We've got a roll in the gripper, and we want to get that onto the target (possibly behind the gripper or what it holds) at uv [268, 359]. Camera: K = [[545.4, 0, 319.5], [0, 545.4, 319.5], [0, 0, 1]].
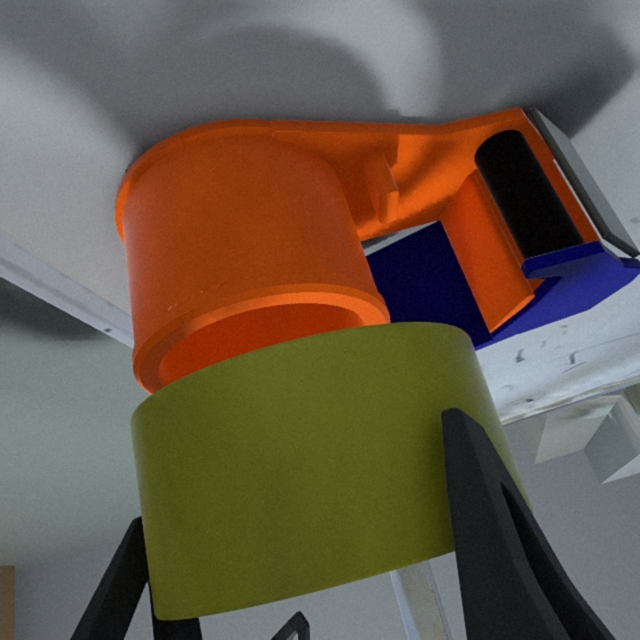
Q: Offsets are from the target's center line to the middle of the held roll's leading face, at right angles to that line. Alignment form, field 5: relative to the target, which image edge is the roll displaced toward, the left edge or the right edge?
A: Right edge

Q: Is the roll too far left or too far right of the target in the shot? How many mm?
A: Right, 8.3 mm

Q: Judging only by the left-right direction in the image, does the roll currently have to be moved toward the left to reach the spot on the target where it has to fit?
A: Yes

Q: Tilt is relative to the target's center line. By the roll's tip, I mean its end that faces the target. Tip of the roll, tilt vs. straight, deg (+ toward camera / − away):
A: 7°
